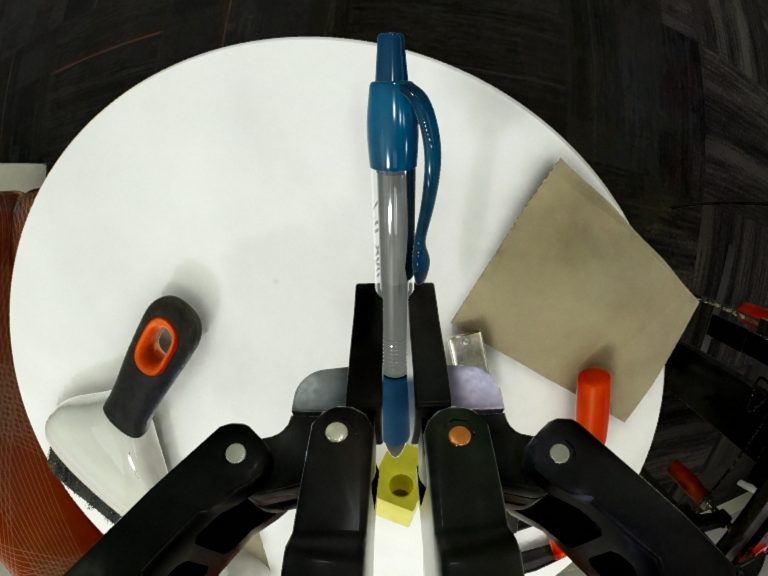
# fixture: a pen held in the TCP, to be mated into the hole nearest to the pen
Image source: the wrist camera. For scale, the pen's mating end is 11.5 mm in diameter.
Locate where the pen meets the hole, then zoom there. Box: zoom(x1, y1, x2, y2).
zoom(310, 390, 460, 540)
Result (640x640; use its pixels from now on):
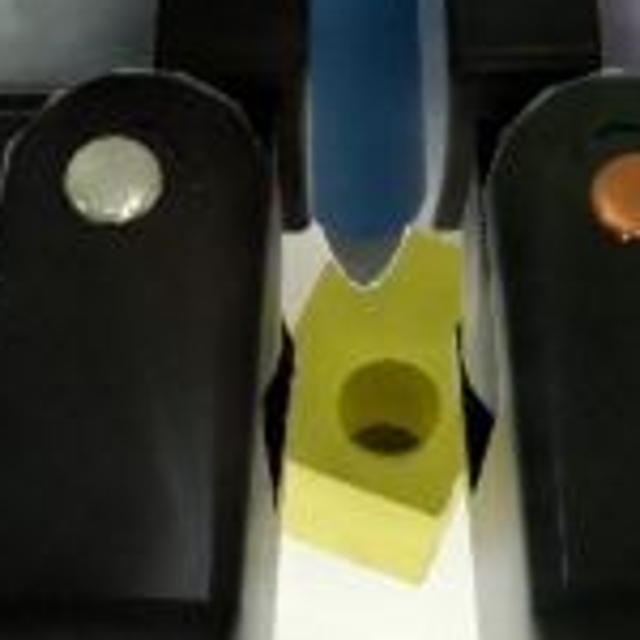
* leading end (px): (363, 271)
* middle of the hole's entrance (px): (388, 407)
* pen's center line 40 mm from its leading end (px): (366, 22)
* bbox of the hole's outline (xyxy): [336, 359, 441, 455]
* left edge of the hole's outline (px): (336, 404)
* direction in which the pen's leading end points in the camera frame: [0.02, 0.83, 0.56]
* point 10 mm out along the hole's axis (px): (391, 381)
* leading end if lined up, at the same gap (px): (398, 307)
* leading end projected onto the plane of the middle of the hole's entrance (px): (360, 376)
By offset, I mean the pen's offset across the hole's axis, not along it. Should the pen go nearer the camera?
Yes
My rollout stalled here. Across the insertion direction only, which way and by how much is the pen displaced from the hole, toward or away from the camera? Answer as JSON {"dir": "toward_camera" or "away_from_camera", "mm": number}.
{"dir": "away_from_camera", "mm": 3.7}
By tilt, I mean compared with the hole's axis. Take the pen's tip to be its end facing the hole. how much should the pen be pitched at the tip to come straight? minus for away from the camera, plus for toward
-7°
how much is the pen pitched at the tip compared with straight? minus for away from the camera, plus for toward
+7°
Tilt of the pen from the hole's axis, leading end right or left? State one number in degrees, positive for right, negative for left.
1
